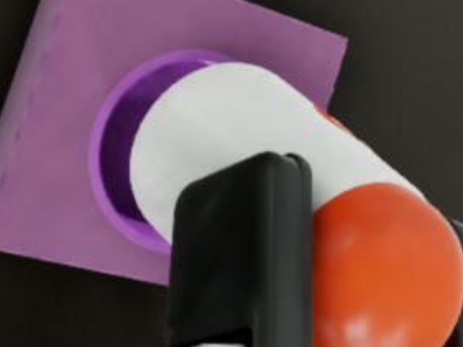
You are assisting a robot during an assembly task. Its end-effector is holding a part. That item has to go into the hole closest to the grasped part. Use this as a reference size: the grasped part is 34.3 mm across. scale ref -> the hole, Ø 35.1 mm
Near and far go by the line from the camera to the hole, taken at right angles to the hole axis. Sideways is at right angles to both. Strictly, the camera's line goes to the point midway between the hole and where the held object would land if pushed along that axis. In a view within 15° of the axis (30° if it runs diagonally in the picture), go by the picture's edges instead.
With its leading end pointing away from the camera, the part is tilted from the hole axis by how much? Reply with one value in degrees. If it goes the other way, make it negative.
-13
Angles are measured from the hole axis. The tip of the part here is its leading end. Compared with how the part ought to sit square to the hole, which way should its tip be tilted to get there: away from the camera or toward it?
Away from the camera
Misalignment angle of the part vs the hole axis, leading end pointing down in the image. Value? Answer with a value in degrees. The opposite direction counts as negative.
-9
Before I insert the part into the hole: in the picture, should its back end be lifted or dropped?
Lifted
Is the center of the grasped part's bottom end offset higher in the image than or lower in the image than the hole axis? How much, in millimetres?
Higher, 2.5 mm
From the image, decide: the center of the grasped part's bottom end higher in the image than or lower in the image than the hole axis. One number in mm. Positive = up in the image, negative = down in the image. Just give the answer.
2.5
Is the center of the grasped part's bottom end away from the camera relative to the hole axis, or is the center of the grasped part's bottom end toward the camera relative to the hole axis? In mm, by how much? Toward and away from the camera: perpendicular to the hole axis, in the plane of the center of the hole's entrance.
Away, 0.5 mm
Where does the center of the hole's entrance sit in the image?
(191, 152)
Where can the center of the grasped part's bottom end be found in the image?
(215, 149)
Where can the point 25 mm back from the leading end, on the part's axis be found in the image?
(284, 210)
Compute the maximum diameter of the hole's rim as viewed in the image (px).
188 px
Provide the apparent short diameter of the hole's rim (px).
173 px
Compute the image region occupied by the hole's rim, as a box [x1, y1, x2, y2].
[98, 59, 276, 243]
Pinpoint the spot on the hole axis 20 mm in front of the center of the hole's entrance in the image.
(228, 171)
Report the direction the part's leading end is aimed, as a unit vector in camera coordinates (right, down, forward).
[-0.51, -0.28, 0.81]
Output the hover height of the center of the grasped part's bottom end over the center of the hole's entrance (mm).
9.0 mm
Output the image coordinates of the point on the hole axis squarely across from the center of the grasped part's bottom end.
(207, 160)
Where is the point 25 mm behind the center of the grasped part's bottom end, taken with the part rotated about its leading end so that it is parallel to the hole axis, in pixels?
(270, 175)
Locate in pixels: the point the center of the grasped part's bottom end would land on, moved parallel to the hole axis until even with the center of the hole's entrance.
(200, 141)
